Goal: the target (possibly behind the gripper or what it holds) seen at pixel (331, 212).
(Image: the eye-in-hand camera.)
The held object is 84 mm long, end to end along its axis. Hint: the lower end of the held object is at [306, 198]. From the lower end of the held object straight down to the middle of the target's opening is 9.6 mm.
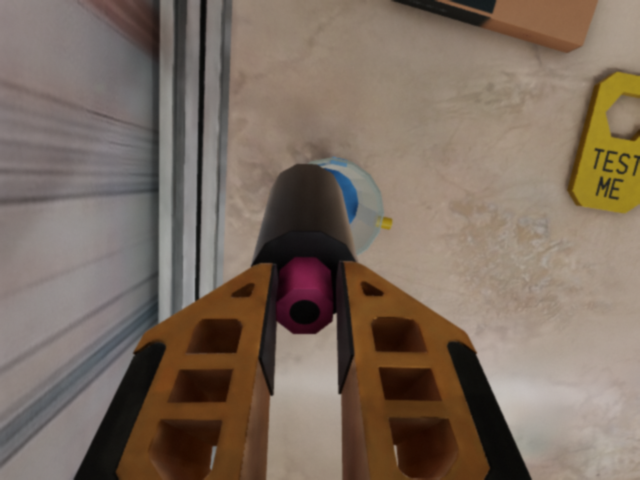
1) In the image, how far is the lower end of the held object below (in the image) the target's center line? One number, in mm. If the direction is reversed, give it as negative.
-7

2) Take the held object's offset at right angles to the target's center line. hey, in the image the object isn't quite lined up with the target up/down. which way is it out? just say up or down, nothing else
up

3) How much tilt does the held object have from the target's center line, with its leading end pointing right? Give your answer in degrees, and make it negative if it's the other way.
0.5

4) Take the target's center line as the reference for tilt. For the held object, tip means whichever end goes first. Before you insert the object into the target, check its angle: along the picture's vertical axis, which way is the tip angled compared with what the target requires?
Up

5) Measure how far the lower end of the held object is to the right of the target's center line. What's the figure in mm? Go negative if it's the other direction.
-12

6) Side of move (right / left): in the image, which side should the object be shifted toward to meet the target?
Right

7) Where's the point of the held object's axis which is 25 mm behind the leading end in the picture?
[306, 220]

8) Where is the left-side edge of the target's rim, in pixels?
[283, 212]

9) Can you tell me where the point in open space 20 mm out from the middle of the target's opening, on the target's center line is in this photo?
[334, 216]

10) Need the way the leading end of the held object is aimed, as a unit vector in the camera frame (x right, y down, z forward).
[-0.03, -0.45, 0.89]

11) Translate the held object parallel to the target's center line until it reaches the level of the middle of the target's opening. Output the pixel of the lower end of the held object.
[306, 197]

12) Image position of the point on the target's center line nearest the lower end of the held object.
[332, 214]

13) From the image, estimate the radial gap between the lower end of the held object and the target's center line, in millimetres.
14
